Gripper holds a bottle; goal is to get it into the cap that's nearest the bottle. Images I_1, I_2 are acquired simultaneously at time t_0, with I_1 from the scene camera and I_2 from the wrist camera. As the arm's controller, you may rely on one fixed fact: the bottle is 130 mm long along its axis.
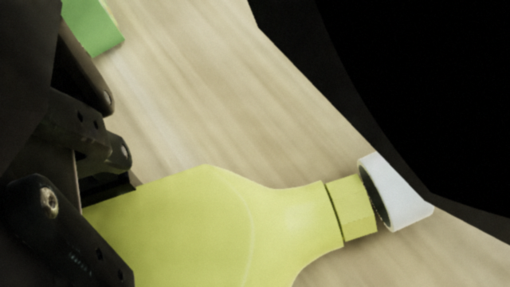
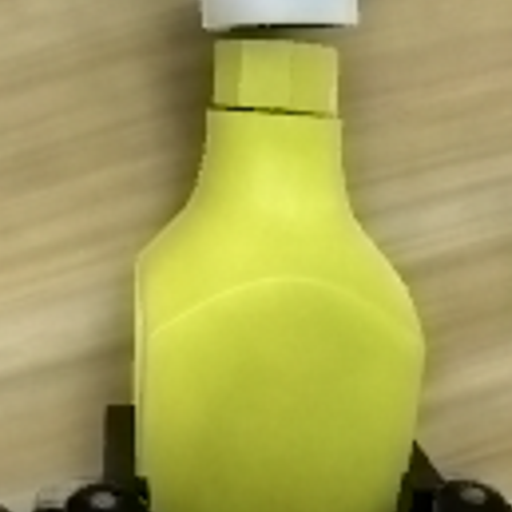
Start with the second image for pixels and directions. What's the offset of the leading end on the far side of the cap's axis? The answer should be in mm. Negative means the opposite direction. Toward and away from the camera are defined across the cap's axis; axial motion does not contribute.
2.1
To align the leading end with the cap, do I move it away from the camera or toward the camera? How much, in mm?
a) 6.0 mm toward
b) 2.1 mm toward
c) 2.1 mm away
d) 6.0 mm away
b
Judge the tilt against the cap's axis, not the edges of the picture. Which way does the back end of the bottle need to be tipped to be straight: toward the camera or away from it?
The back end needs to be tipped away from the camera.
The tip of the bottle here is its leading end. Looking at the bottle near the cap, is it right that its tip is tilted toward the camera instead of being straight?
No
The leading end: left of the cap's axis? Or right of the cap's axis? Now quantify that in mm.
Left, 0.6 mm
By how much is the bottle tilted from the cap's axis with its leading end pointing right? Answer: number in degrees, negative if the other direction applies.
5
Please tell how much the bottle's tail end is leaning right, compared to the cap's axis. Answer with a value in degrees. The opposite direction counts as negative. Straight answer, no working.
-5
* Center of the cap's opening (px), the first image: (374, 195)
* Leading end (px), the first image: (365, 202)
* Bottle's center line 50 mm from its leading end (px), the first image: (227, 248)
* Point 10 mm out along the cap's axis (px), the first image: (347, 208)
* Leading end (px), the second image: (278, 45)
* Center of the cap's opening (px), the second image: (280, 25)
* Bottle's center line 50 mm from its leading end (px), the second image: (263, 321)
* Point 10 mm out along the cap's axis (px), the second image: (283, 82)
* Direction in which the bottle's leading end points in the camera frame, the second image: [0.02, -0.94, -0.34]
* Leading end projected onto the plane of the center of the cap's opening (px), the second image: (277, 26)
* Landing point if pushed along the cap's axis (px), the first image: (374, 197)
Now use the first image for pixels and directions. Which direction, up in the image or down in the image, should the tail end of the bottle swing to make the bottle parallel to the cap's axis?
Down
